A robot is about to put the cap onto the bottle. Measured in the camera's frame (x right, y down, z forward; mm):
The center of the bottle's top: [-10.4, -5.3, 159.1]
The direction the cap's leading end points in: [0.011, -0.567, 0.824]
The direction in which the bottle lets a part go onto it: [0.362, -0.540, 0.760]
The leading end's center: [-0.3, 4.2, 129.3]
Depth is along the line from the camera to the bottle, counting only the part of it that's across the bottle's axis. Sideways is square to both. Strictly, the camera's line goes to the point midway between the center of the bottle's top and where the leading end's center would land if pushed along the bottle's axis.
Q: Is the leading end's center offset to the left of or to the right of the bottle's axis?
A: Right

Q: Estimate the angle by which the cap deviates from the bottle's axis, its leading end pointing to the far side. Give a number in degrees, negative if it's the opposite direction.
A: 11

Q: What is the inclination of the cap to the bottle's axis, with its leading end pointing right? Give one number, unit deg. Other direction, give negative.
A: -17

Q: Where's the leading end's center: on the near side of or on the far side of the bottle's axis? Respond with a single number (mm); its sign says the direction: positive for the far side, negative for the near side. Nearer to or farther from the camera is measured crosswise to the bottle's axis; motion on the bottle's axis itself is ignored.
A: -18.3
